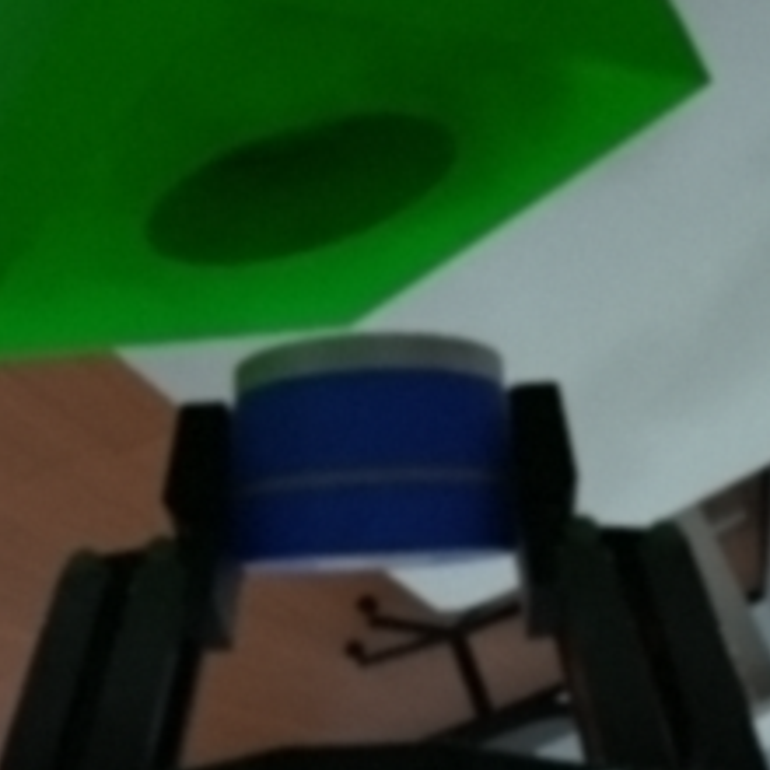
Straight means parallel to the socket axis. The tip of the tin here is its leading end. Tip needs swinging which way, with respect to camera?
Toward the camera.
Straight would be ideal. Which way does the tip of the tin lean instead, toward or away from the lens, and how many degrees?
Away from the lens, 3°
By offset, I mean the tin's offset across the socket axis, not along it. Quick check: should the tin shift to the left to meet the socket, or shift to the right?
It should shift to the left.
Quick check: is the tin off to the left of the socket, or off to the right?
It's off to the right.
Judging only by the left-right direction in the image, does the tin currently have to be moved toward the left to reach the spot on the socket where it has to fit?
Yes
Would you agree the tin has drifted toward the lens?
No
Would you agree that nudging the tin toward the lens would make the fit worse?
No
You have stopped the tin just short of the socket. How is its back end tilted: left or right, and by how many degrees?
Left, 15°
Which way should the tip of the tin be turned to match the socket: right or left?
Left
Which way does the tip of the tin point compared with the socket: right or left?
Right
